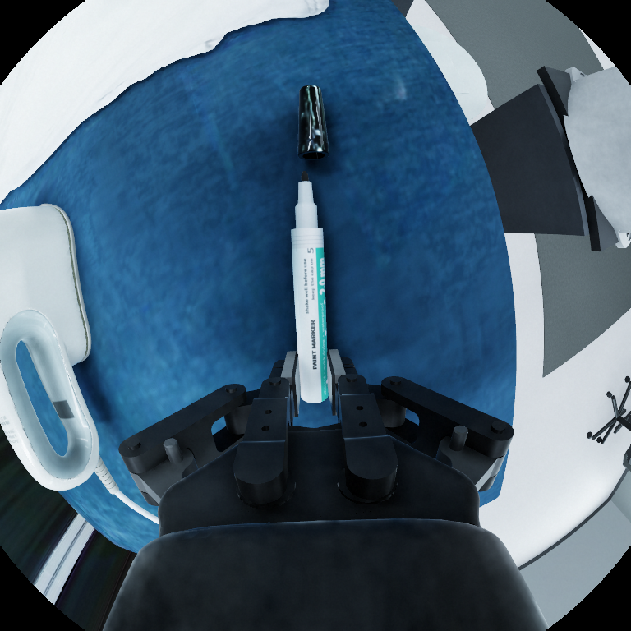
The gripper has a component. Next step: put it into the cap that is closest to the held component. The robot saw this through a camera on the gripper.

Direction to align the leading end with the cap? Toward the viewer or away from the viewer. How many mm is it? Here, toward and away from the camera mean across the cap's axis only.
toward, 1.7 mm
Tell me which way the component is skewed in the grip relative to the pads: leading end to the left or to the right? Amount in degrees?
0°
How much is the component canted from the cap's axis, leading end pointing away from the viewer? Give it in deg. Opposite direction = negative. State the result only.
+1
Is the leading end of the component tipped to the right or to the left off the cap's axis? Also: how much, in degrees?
0°
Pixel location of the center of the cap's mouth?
[313, 155]
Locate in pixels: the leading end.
[304, 171]
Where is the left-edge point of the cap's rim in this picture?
[302, 156]
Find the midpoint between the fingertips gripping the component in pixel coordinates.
[313, 370]
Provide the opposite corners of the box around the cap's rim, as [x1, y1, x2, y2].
[302, 152, 324, 159]
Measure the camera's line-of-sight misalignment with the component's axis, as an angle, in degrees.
73°
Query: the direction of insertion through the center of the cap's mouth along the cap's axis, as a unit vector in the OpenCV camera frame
[-0.05, -0.97, -0.25]
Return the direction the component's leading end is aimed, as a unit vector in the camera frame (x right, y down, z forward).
[-0.04, -0.97, -0.23]
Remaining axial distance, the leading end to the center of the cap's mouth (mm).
8.0 mm
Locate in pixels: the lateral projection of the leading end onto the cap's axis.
[314, 169]
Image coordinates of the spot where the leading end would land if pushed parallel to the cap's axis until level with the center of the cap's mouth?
[303, 157]
